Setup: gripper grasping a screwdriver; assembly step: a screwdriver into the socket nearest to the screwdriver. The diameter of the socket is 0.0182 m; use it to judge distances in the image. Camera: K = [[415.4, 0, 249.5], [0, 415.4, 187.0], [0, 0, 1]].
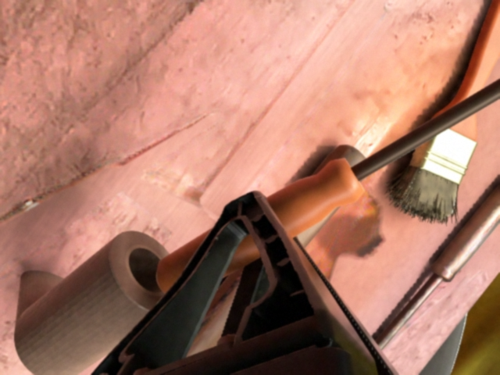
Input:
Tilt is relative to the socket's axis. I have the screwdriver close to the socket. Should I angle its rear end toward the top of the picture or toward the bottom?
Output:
Top

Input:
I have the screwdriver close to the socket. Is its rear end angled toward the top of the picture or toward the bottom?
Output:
Bottom

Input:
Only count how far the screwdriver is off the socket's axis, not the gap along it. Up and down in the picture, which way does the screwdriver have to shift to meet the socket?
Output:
Up

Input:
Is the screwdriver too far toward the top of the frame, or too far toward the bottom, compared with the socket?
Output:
Too far toward the bottom

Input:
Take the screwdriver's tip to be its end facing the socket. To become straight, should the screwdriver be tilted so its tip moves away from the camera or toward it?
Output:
It should be tilted so its tip moves away from the camera.

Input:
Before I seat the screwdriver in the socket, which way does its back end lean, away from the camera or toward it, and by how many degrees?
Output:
Away from the camera, by 4 degrees.
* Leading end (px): x=164, y=283
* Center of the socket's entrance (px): x=149, y=269
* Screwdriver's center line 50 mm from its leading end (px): x=281, y=215
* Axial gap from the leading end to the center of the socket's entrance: 3 mm
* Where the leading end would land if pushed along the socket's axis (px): x=159, y=286
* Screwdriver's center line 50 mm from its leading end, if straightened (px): x=271, y=206
